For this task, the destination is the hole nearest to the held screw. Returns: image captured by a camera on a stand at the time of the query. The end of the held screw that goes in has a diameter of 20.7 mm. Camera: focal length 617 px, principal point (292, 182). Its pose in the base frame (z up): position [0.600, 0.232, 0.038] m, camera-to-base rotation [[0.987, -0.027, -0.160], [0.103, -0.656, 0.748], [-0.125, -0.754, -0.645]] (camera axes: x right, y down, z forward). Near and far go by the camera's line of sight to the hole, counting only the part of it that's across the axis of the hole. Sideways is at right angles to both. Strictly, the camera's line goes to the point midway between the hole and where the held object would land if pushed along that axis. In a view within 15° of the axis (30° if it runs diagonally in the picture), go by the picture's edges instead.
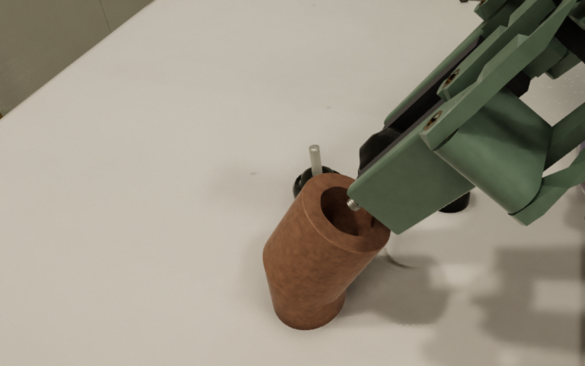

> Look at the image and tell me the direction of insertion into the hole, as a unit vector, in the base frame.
[-0.52, 0.04, -0.85]
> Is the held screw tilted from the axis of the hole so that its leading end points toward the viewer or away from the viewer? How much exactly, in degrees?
5° away
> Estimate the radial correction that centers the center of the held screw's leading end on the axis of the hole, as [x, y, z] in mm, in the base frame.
[-0.3, 0.0, 0.2]
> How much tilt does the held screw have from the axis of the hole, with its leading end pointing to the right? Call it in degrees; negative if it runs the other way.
-7
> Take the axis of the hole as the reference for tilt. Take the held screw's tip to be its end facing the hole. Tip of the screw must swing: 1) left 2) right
2
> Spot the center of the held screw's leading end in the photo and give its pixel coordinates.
(353, 204)
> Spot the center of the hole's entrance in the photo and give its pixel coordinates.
(347, 210)
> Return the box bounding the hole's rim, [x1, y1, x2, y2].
[320, 186, 374, 236]
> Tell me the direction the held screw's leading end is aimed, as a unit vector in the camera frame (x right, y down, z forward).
[-0.46, 0.51, 0.73]
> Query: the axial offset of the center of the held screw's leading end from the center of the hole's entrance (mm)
4.1
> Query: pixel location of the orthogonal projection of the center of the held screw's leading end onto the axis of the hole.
(352, 204)
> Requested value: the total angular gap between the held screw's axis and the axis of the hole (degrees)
8
